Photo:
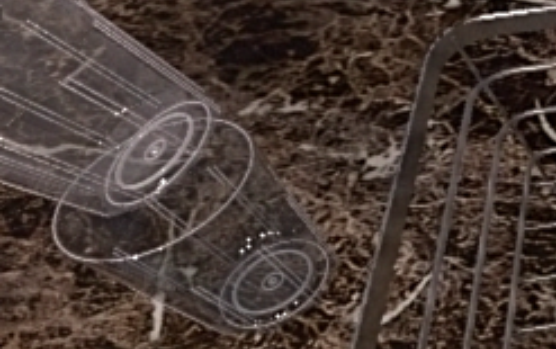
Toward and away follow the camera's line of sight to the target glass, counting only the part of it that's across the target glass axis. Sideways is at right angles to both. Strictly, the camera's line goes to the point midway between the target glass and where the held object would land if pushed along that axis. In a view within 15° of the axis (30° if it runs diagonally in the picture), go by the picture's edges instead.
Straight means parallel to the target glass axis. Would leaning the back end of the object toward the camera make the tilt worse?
No

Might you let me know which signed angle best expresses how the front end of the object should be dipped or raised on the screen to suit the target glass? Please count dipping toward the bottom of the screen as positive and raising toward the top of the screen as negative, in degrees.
+14°

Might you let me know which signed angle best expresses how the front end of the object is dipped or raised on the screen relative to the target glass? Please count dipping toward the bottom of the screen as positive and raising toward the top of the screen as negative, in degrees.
-14°

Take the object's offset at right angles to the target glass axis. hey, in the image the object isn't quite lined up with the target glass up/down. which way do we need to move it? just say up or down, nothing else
down

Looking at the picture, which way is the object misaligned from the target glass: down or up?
Up

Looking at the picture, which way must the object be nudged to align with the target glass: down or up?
Down
